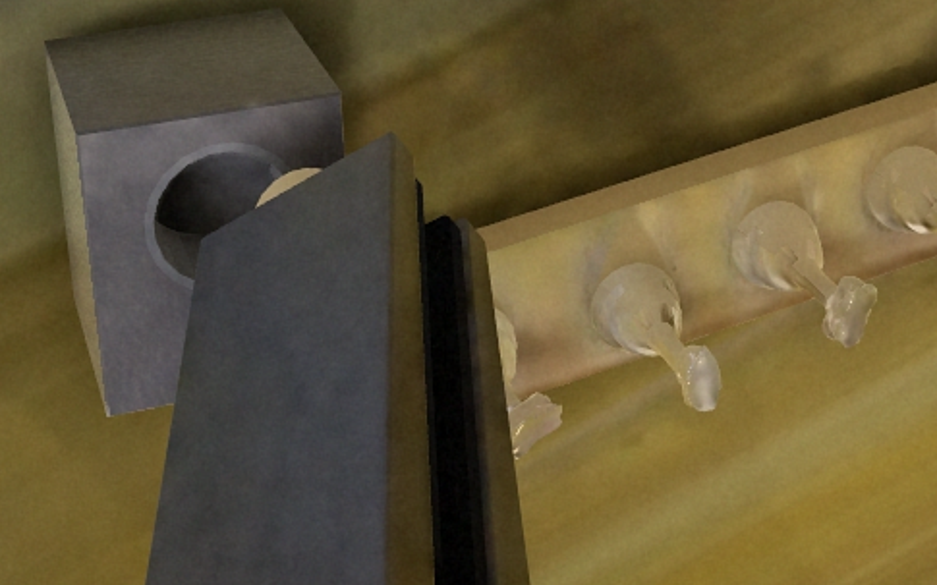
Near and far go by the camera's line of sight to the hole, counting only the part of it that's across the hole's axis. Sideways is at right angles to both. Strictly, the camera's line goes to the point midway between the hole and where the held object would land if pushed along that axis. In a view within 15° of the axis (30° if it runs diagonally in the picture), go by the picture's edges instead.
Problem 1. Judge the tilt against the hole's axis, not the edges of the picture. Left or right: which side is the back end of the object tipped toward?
Right

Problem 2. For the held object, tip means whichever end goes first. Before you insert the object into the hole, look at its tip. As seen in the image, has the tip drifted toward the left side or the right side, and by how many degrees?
The left side, 12 degrees

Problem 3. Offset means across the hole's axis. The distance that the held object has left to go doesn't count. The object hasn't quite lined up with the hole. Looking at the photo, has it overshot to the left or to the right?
It has overshot to the right.

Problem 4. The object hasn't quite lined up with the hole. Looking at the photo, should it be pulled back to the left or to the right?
It should be pulled back to the left.
